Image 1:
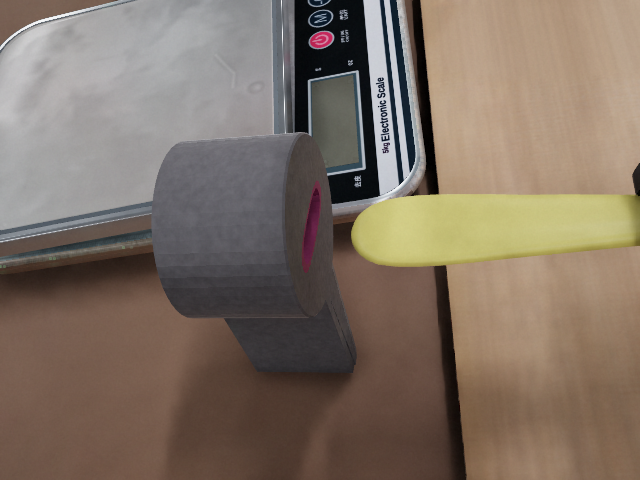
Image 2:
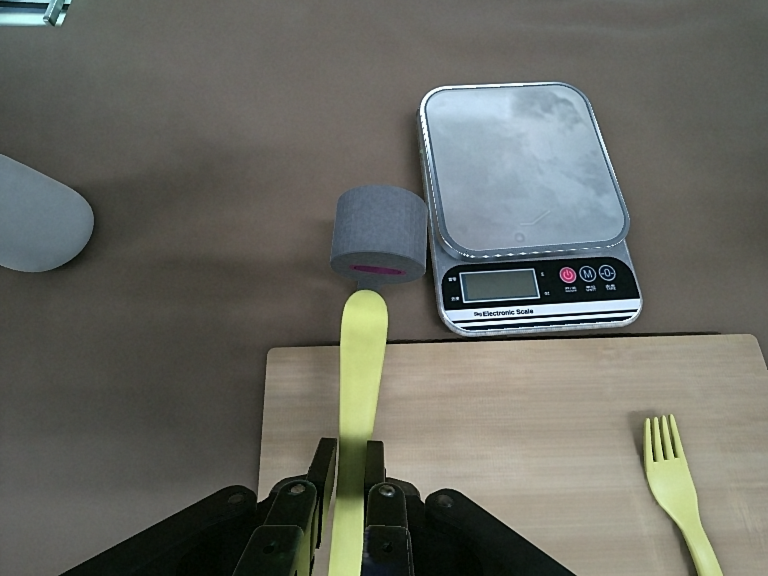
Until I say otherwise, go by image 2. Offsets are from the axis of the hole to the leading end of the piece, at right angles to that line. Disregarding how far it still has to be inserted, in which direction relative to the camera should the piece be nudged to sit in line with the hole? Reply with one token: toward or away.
away
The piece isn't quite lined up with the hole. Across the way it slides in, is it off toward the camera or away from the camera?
toward
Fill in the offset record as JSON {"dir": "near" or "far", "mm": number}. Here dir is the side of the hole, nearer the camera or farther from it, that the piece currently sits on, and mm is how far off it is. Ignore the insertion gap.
{"dir": "near", "mm": 1.7}
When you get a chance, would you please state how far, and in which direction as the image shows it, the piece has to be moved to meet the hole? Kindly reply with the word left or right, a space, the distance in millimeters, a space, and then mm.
right 4.4 mm
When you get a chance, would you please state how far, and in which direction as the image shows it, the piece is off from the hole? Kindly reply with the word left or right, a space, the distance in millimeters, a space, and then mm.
left 4.4 mm
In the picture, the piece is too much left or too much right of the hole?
Too much left
